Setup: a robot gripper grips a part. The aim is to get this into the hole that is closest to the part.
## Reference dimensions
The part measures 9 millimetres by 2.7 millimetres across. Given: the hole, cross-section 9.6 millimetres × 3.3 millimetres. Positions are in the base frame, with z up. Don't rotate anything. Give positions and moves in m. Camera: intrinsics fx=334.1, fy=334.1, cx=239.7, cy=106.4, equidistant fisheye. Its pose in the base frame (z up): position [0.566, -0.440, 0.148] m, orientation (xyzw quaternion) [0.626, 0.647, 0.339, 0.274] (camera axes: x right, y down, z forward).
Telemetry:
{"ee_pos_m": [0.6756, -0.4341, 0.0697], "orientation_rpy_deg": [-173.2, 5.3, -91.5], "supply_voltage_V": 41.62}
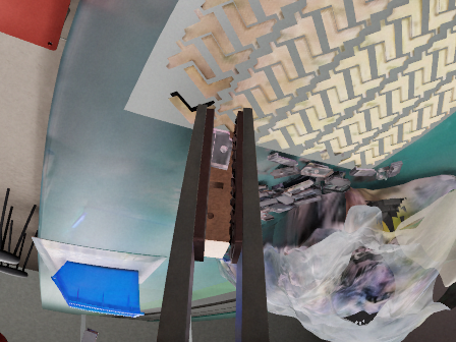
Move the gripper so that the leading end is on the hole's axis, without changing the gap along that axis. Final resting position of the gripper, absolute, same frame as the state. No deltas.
[0.6755, -0.4347, 0.0717]
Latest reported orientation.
[-173.2, 5.3, -91.5]
